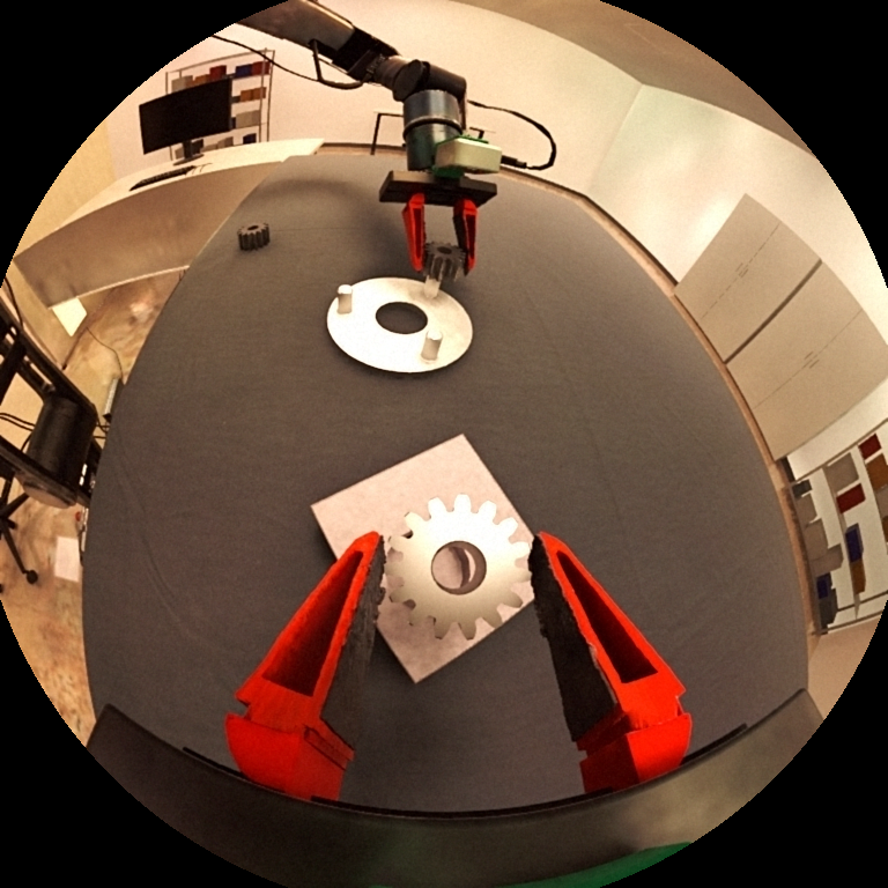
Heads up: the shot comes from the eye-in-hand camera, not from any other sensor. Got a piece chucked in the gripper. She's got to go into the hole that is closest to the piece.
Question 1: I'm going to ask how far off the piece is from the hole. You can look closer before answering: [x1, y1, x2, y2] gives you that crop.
[340, 460, 540, 660]
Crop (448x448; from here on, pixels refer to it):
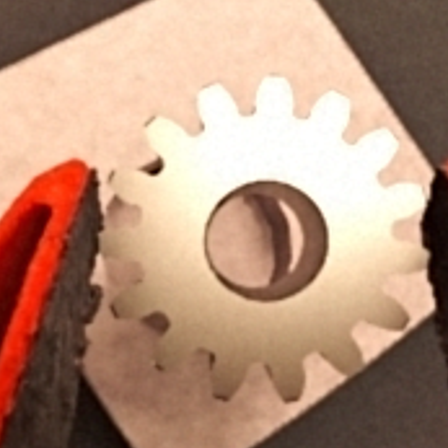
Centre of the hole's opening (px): [198, 244]
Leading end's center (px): [254, 240]
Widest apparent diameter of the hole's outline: 194 px
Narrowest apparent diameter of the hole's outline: 186 px
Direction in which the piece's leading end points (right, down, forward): [-0.03, 0.37, 0.93]
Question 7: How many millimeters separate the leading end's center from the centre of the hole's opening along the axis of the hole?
Unclear from nearly end-on: roughly 43 to 61 mm. A side view would settle it.
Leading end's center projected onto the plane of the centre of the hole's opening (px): [192, 268]
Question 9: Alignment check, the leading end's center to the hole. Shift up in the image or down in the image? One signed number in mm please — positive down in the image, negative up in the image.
-5.8
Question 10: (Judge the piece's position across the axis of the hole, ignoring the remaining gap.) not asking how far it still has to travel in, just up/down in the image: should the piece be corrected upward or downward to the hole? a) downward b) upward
b
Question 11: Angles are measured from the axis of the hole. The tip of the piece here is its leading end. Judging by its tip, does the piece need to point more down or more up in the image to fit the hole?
down
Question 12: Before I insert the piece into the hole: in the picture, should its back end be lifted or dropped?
Lifted
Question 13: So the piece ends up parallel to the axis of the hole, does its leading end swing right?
No
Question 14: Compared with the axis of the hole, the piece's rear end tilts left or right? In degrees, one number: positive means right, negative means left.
-11
